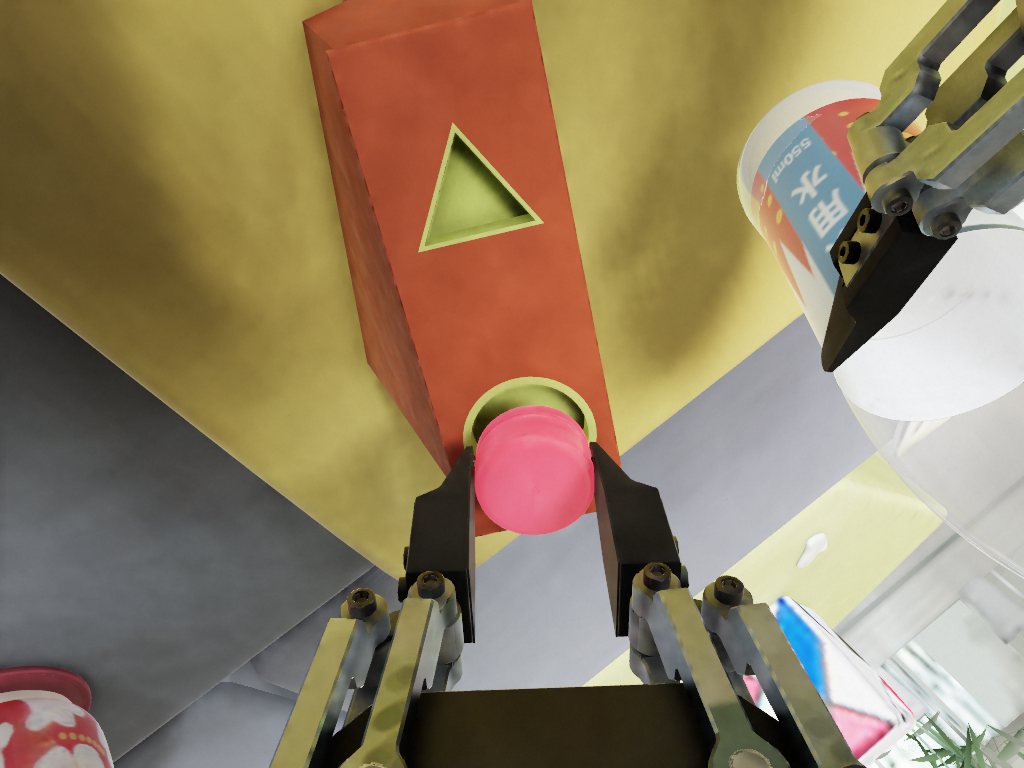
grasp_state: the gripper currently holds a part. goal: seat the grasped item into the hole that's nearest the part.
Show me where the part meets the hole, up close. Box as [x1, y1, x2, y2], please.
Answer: [440, 360, 640, 560]
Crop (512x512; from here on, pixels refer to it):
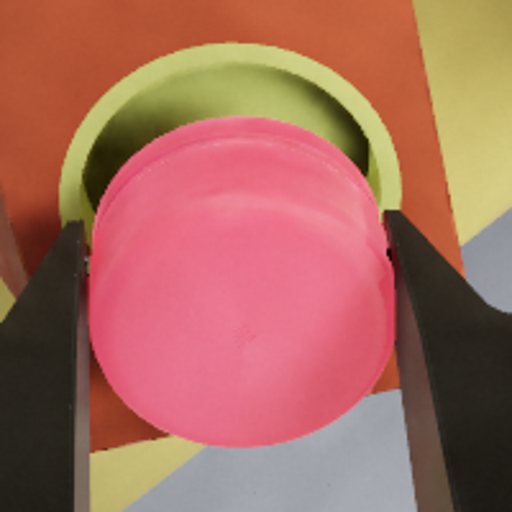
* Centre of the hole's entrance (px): (230, 200)
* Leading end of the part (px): (237, 240)
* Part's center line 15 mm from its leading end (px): (244, 319)
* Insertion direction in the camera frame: [-0.03, -0.40, 0.92]
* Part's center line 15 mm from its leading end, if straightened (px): (245, 310)
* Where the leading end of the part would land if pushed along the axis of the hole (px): (230, 183)
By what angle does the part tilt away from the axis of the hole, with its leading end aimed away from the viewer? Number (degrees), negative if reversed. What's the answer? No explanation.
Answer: -4
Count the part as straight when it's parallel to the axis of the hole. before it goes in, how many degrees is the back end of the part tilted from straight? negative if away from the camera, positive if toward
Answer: -4°
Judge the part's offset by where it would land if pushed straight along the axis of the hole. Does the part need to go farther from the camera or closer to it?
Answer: Farther from the camera, by 2.2 mm.
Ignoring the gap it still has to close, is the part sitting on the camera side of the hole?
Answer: Yes
